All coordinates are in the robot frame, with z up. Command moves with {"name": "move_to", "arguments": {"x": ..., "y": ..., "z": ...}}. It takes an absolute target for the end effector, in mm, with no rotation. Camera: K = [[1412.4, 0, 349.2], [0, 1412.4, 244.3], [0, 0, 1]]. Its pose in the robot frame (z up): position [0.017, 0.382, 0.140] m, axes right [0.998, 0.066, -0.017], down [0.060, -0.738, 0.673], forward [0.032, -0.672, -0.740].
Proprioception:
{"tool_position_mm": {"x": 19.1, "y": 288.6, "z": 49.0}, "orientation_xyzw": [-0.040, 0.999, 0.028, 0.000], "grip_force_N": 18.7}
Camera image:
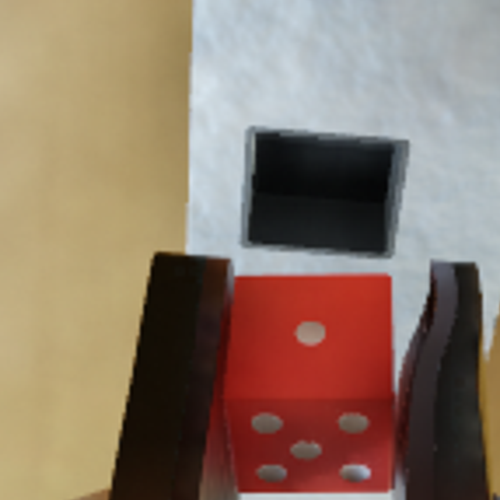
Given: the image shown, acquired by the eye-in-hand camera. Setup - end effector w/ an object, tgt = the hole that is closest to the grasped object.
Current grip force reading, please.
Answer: 18.7 N
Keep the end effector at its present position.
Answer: {"name": "move_to", "arguments": {"x": 19.1, "y": 288.6, "z": 49.0}}
